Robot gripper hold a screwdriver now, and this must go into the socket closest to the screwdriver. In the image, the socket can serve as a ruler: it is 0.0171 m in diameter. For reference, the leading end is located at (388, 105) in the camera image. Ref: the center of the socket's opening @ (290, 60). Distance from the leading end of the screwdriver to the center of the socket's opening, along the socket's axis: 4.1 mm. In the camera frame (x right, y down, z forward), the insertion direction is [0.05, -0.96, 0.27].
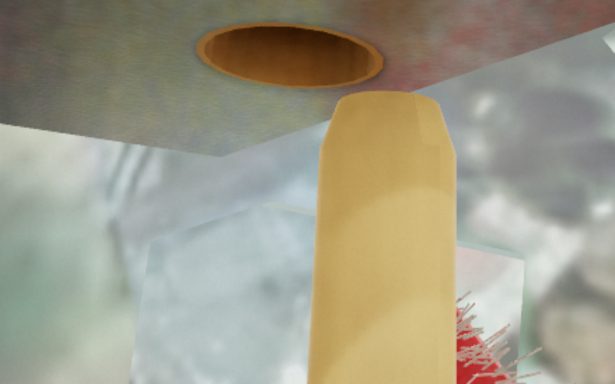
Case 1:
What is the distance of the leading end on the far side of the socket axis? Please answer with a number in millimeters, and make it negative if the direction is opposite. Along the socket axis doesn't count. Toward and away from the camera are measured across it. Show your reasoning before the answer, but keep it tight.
Leading end at (388, 105), socket at (290, 60)
Gap along the axis ≈ 4.1 mm
Pushed straight in, it lands at (389, 66)
Its miss has a component of 1.1 px away from the camera
Scale that way ≈ 3.35 px/mm
Offset = 1.1 / 3.35 = 0.3 mm
=> 0.3
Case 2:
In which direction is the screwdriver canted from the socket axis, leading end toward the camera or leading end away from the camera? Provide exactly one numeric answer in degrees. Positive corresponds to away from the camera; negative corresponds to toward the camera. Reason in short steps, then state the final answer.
Leading end at (388, 105)
20 mm back along its center line: (382, 317)
If it were straight, that would be at (382, 317)
The difference has a component of 0.2 px away from the camera
At about 1.28 px/mm, that's 0.2 / 1.28 = 0.2 mm
Its back end leans asin(0.2 / 20) = 1° that way, so its leading end points toward the camera
=> -1
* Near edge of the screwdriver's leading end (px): (394, 89)
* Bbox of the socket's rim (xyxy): [204, 26, 375, 85]
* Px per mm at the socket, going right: 9.9
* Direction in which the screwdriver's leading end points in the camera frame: [0.05, -0.96, 0.26]
